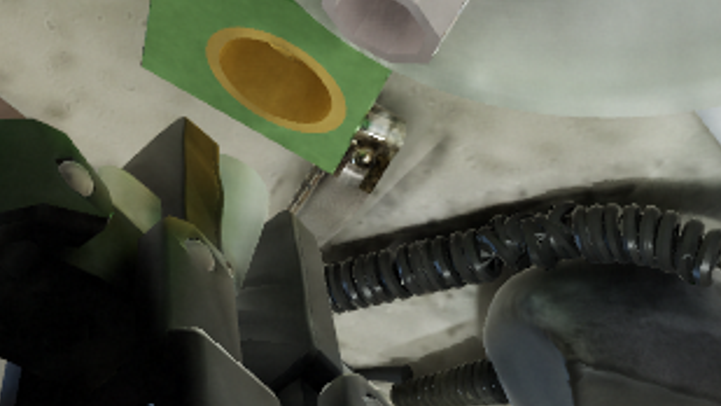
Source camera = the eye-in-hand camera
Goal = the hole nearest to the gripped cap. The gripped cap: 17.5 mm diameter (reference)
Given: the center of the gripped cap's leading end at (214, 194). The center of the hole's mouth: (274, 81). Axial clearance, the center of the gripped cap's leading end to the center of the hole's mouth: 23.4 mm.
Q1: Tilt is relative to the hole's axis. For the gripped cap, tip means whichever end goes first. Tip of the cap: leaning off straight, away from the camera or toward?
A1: Away

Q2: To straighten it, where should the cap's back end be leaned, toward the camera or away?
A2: It should be leaned away from the camera.
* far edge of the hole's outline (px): (258, 107)
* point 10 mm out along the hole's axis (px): (245, 126)
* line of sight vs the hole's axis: 60 deg
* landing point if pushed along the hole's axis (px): (283, 86)
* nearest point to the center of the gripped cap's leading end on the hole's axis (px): (205, 189)
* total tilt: 31 deg
